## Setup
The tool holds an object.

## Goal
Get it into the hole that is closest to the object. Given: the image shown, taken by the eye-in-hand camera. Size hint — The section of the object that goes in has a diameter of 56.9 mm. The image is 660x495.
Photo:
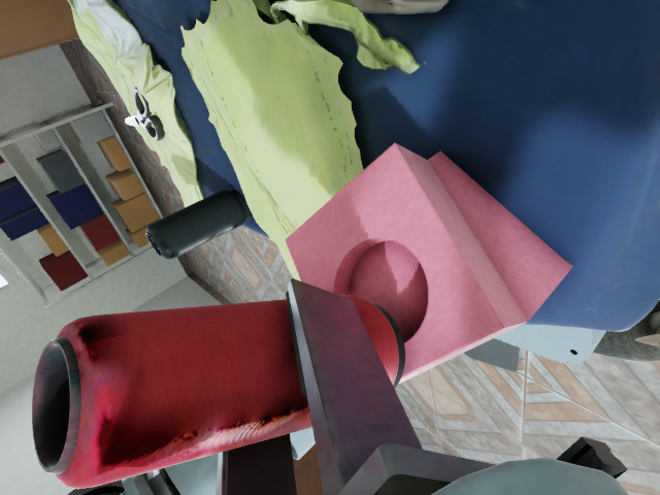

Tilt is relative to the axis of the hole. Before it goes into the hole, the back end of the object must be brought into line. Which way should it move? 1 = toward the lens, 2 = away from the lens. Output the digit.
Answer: 1
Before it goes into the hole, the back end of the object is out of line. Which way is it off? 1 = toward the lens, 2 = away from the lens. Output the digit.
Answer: 2
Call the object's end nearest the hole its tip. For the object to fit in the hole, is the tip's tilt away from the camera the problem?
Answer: No
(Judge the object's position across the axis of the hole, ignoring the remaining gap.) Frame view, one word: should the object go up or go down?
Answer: up
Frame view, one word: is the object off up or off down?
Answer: down
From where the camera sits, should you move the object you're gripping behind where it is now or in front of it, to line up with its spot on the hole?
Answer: In front
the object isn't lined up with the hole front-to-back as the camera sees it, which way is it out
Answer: back, away from the camera
